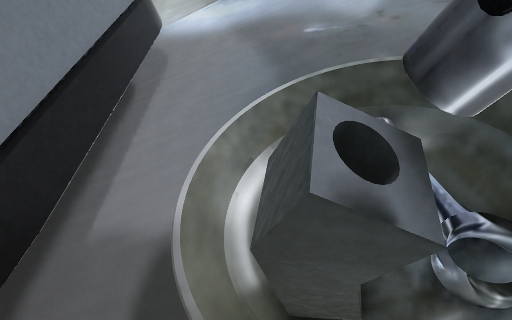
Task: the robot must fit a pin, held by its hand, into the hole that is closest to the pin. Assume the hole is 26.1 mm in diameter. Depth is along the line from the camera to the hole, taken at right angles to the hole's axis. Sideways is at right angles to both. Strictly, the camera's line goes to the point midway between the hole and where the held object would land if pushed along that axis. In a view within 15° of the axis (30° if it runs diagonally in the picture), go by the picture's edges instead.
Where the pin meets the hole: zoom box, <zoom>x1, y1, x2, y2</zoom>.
<zoom>262, 0, 512, 250</zoom>
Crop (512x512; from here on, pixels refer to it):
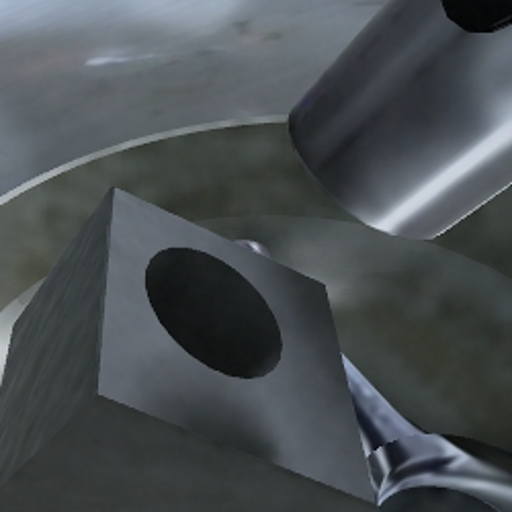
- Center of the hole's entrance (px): [214, 308]
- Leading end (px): [362, 170]
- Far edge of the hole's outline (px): [246, 279]
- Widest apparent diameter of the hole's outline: 166 px
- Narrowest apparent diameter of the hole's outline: 94 px
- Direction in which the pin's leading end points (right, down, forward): [-0.33, 0.52, 0.79]
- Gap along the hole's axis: 30.1 mm

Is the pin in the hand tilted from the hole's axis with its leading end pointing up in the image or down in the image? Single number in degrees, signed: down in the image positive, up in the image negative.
-1

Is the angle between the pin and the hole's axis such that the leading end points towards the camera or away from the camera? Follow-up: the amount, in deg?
Away, 4°

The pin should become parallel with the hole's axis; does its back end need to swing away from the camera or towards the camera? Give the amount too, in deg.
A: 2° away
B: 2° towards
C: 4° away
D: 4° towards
C
